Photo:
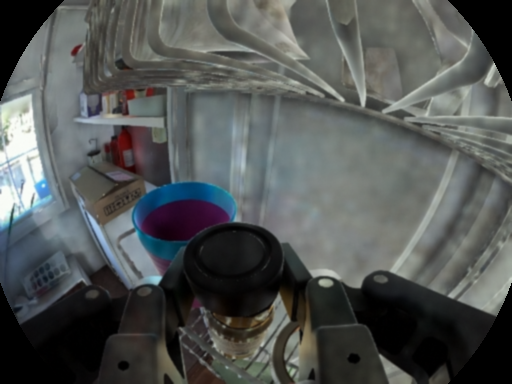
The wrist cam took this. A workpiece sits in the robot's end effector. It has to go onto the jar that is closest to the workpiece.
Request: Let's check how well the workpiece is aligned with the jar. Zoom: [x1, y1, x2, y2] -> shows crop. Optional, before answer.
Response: [160, 180, 320, 340]
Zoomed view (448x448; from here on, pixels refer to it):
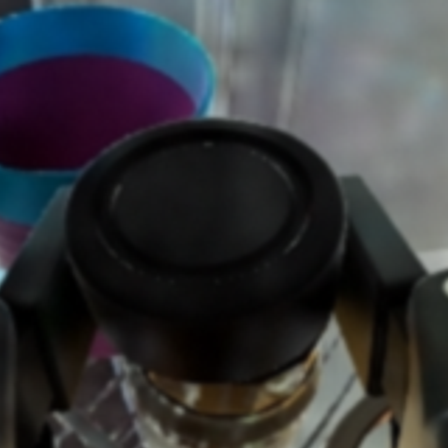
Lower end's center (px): (212, 275)
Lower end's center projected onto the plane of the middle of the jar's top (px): (211, 296)
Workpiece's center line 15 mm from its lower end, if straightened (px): (215, 221)

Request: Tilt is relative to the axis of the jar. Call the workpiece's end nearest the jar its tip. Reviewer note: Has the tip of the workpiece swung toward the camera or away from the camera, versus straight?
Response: The tip has swung 2° toward the camera.

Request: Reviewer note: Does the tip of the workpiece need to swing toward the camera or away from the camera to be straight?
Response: The tip needs to swing 2° away from the camera.

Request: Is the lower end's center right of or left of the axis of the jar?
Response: Left
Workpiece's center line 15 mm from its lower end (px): (204, 217)
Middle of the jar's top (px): (228, 295)

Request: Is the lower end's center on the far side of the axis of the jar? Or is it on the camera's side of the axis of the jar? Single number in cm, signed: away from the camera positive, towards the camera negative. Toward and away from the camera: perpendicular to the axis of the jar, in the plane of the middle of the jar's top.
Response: -0.1
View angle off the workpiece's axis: 38°
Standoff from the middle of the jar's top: 0.7 cm
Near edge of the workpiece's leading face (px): (201, 385)

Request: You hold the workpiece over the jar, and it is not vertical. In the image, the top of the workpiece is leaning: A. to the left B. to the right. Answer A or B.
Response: A

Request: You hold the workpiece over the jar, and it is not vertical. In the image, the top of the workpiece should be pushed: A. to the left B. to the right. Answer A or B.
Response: B
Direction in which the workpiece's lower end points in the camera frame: [0.01, 0.90, 0.44]
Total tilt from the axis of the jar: 7°
